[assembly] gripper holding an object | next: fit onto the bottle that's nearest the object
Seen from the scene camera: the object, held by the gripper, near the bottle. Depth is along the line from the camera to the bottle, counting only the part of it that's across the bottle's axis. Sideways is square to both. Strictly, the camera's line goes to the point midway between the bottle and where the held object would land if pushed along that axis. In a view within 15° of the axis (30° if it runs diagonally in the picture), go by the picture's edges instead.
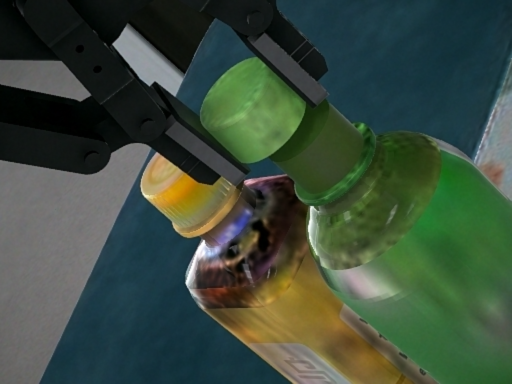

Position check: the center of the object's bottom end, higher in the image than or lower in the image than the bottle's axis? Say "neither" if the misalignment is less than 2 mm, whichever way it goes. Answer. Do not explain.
lower
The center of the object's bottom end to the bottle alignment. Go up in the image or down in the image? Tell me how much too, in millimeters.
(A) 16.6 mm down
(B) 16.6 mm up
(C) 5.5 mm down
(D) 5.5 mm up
D
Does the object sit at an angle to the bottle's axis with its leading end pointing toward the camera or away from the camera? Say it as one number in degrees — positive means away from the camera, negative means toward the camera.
1
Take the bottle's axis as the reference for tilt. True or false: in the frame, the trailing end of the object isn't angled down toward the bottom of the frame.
True
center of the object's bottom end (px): (269, 126)
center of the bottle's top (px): (297, 129)
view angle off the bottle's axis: 62 degrees
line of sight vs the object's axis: 61 degrees
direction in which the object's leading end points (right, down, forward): [0.63, 0.59, 0.50]
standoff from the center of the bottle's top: 8.2 mm
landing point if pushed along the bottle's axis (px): (286, 142)
